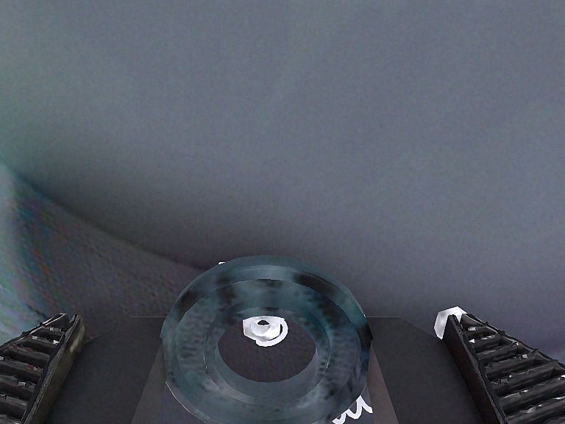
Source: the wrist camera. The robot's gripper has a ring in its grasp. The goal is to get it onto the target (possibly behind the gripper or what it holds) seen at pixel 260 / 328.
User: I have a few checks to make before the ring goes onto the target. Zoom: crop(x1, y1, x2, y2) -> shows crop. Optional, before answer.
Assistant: crop(140, 130, 430, 420)
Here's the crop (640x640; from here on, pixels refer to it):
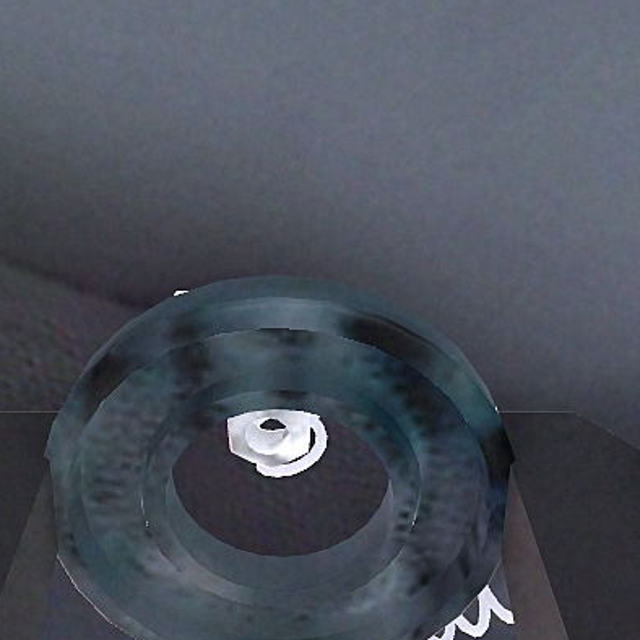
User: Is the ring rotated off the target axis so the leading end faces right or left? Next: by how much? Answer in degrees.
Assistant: Left, 4°
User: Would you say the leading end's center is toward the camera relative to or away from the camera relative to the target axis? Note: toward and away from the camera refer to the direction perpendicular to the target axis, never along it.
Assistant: Toward
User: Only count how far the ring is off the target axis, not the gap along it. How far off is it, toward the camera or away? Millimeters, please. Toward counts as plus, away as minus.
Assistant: +2 mm
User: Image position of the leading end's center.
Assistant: [281, 471]
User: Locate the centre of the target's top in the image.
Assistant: [265, 436]
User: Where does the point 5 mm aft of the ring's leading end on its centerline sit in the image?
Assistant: [279, 504]
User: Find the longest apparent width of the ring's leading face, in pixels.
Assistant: 448 px
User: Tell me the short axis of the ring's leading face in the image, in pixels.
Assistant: 362 px
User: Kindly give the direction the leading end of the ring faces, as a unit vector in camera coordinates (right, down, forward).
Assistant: [0.00, -0.39, 0.92]
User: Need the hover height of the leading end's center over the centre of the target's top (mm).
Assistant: 8 mm
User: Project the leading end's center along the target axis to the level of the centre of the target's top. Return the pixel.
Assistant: [288, 424]
